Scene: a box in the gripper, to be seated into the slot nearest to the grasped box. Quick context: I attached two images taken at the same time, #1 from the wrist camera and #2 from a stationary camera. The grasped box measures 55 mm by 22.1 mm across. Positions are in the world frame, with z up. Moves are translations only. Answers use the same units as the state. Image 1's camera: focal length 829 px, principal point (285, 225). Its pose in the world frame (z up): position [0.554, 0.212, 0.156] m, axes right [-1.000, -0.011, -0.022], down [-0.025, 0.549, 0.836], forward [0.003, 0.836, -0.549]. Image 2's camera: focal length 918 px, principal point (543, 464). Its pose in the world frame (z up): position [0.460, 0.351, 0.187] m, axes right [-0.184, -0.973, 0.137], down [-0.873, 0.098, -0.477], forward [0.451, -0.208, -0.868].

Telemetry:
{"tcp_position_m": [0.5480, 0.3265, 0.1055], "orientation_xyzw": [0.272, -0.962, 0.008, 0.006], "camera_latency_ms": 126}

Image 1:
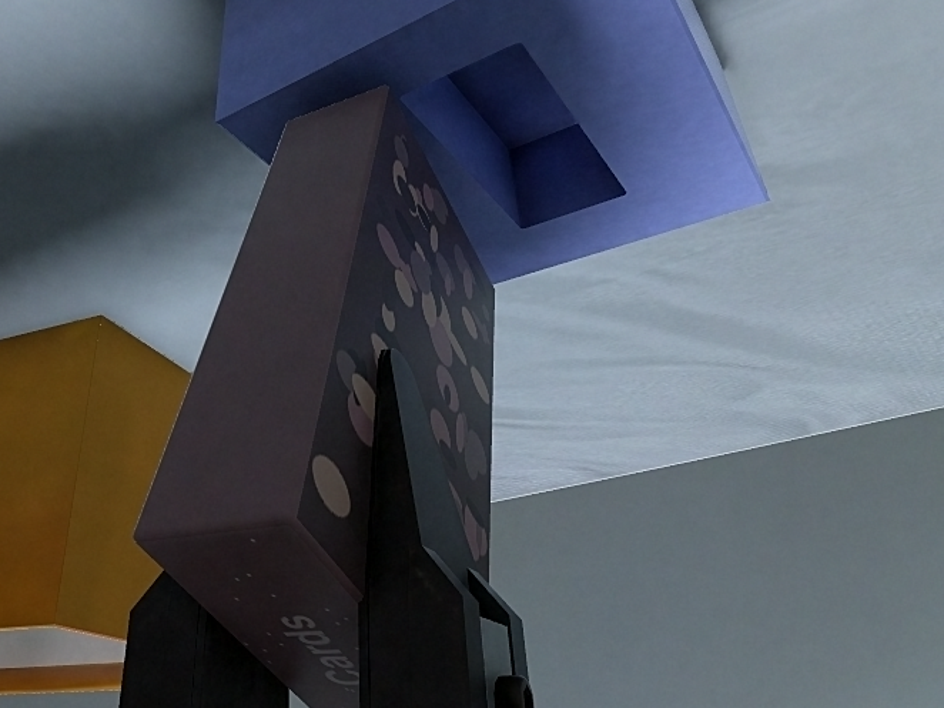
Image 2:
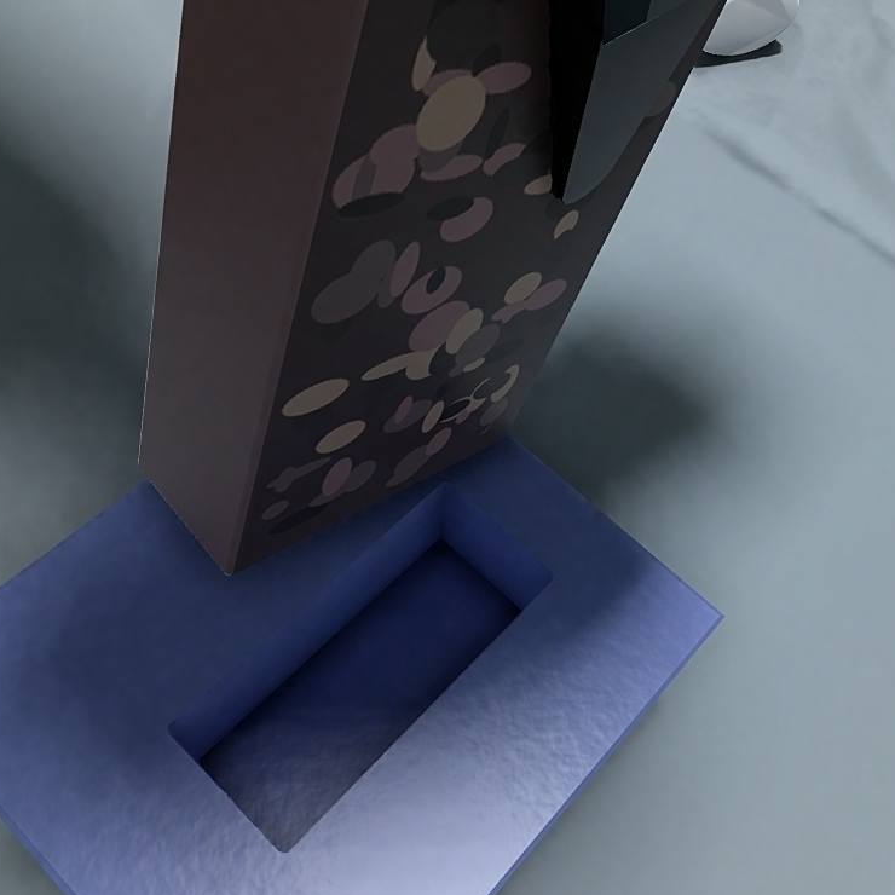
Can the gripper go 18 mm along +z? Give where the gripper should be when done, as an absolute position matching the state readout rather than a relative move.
[0.5480, 0.3265, 0.1235]
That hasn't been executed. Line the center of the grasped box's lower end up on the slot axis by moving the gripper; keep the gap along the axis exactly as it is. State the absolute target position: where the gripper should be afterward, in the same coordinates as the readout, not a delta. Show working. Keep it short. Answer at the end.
Now at [0.5480, 0.3265, 0.1055]
Move by [-0.0271, -0.0020, 0.0000]
x: 0.5480 - 0.0271 = 0.5209
y: 0.3265 - 0.0020 = 0.3245
z: 0.1055 + 0.0000 = 0.1055
So: [0.5209, 0.3245, 0.1055]
